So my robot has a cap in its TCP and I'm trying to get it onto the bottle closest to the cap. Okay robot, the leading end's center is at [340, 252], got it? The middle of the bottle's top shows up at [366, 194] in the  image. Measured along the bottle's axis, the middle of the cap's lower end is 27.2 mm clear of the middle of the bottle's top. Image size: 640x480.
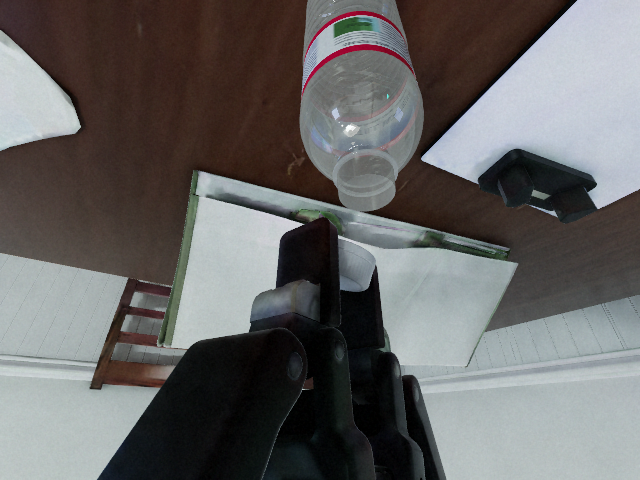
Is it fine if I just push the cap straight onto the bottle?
No. Swing the cap's back end 18° right and 8° toward the camera, pivoting on its leading end. Move the cap 12 mm right and 2 mm toward the camera. Then push it straight on.
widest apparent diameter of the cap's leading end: 73 px
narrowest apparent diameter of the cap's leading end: 24 px
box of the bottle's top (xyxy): [338, 173, 395, 211]
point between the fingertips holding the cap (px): [332, 247]
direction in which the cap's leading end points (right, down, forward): [0.30, -0.89, 0.34]
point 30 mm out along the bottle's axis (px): [372, 254]
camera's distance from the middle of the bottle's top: 13.2 cm
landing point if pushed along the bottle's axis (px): [338, 199]
